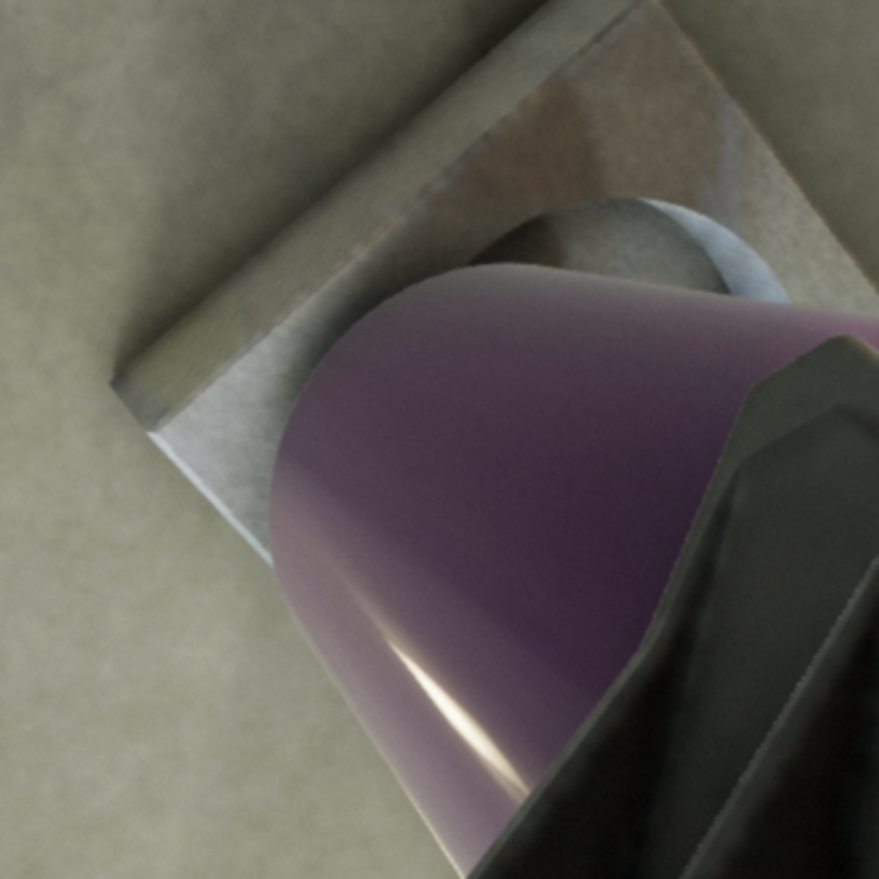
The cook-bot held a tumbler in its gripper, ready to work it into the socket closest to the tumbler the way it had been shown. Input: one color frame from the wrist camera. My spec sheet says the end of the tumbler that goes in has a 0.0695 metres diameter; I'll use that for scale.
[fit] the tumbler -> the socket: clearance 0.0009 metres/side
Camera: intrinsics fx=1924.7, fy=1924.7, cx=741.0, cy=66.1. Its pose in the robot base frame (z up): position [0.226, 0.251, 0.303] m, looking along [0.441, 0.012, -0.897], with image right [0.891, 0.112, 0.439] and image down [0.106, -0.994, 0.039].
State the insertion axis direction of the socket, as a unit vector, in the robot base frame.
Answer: [0.00, 0.00, -1.00]
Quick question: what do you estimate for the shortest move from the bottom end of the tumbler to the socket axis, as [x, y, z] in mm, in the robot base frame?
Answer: [20.6, 8.5, 0.0]
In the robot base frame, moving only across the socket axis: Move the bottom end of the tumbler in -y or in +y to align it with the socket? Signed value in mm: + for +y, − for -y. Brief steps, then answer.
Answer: Move right ≈ 21.5 mm, along [0.99, 0.12, 0.00]
Move down in the image ≈ -5.9 mm, along [0.12, -0.99, 0.00]
y: 21.5 × 0.12 + -5.9 × -0.99 = 8.4 mm
Answer: +8.4
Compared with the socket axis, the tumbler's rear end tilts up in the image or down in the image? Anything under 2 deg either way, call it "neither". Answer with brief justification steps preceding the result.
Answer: Leading end at (492, 488)
50 mm back along its center line: (628, 573)
If it were straight, that would be at (622, 583)
The difference has a component of 8.4 px up in the image
At about 7.92 px/mm, that's 8.4 / 7.92 = 1.1 mm
Its rear end leans asin(1.1 / 50) = 1° that way, so its leading end points down in the image
Answer: neither
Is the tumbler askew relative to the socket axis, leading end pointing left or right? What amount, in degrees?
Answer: left, 1 deg
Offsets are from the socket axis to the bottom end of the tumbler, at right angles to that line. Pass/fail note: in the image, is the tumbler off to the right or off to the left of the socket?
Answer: Off to the left
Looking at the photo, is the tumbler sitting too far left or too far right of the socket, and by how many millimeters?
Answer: Too far left, 21.5 mm
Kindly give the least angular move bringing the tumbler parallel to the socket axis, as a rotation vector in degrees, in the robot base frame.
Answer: [1, -1, 0]
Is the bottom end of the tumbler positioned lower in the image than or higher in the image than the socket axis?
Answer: lower
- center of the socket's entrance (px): (613, 426)
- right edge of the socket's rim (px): (815, 404)
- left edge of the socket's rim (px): (388, 451)
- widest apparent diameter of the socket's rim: 468 px
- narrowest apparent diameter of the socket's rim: 413 px
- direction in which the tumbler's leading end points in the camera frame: [-0.45, -0.02, 0.89]
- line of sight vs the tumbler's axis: 24 deg
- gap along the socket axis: 5.7 mm
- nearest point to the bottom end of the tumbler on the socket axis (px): (627, 434)
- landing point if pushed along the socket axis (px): (480, 479)
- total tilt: 2 deg
